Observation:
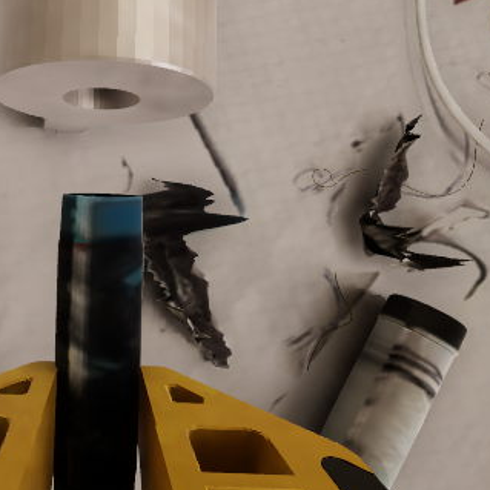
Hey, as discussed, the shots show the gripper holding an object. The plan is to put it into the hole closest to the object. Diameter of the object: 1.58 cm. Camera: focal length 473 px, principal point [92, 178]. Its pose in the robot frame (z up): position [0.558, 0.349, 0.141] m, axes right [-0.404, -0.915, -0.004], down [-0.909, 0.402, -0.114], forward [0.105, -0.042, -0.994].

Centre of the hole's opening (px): [101, 99]
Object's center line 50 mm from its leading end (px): [94, 464]
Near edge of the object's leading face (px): [102, 196]
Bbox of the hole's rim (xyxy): [62, 87, 140, 109]
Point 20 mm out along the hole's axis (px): [98, 190]
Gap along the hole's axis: 22.2 mm
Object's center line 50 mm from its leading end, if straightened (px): [92, 483]
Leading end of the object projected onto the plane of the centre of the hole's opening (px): [106, 78]
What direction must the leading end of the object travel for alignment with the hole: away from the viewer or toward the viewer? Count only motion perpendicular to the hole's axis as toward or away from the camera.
Away
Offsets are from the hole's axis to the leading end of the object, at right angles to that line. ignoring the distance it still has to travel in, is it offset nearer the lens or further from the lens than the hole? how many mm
nearer the lens, 14.5 mm
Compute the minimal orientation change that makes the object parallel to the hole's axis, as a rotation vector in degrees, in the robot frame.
[3, 6, 0]
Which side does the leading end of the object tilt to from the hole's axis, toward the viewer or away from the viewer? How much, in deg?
Toward, 7°
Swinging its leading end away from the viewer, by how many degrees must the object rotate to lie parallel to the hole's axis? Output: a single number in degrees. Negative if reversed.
7
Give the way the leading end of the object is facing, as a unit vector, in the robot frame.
[0.90, -0.43, 0.12]
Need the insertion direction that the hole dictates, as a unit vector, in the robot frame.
[0.90, -0.44, 0.00]
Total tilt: 7°
